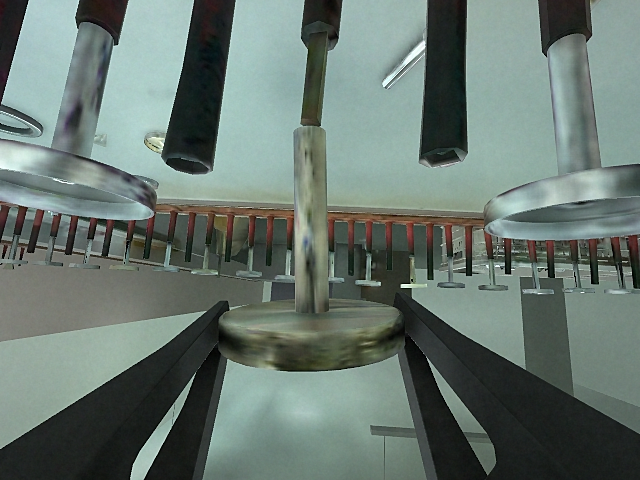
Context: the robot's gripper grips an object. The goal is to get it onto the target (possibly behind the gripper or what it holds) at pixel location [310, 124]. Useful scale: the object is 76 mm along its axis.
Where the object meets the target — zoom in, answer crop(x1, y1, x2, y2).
crop(240, 90, 390, 240)
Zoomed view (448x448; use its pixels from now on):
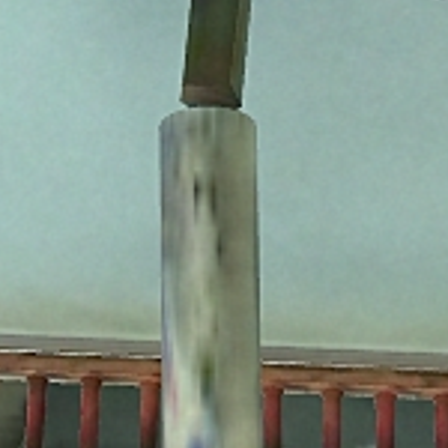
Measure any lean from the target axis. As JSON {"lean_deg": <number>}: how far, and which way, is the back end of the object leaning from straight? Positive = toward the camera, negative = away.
{"lean_deg": -6}
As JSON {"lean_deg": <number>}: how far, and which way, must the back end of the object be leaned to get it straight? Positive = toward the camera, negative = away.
{"lean_deg": 6}
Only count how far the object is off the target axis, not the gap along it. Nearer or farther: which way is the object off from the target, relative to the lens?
Nearer
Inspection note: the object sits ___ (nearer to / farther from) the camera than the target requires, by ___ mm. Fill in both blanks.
Nearer to, 4 mm
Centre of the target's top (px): [211, 103]
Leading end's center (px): [208, 128]
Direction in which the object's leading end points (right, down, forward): [-0.02, -1.00, 0.06]
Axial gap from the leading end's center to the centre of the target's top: 6 mm
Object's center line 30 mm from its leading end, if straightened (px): [193, 355]
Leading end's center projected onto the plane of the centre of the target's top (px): [210, 87]
